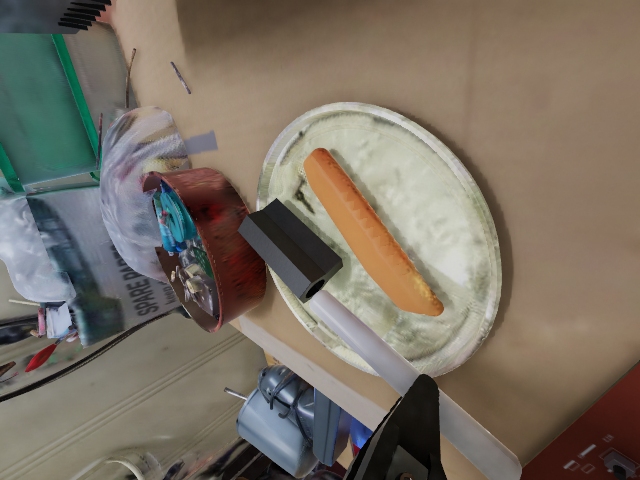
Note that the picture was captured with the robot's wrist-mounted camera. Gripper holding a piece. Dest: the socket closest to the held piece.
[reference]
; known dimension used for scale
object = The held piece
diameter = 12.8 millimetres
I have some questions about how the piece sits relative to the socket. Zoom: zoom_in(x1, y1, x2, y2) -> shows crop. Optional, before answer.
zoom_in(250, 270, 390, 410)
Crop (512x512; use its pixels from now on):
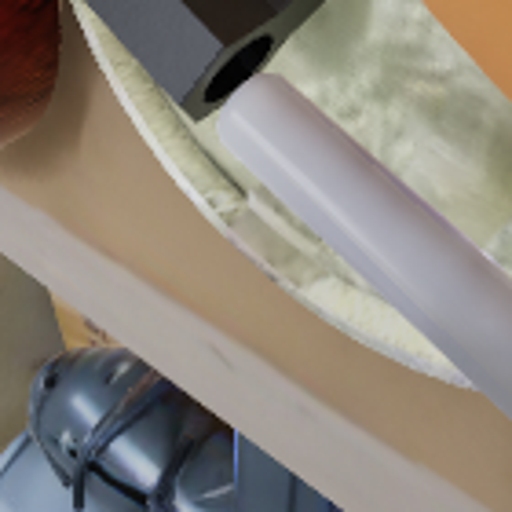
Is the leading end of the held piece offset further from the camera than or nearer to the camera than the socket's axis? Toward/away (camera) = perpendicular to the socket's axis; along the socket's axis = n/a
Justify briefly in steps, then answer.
Leading end at [242, 100], socket at [239, 69]
Gap along the axis ≈ 5.8 mm
Pushed straight in, it lands at [216, 72]
Its miss has a component of 13.1 px nearer to the camera
Scale that way ≈ 1.96 px/mm
Offset = 13.1 / 1.96 = 6.7 mm
So: nearer
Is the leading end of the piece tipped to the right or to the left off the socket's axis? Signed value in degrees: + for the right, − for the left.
-4
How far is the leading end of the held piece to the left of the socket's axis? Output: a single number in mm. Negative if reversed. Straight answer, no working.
2.8
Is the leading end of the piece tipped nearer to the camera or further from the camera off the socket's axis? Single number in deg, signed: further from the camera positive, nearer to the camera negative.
4
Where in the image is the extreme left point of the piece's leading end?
[213, 133]
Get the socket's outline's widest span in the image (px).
95 px
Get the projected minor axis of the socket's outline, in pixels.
27 px
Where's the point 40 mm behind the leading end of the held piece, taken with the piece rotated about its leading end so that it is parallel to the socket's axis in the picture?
[451, 325]
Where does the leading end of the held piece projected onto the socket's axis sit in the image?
[264, 95]
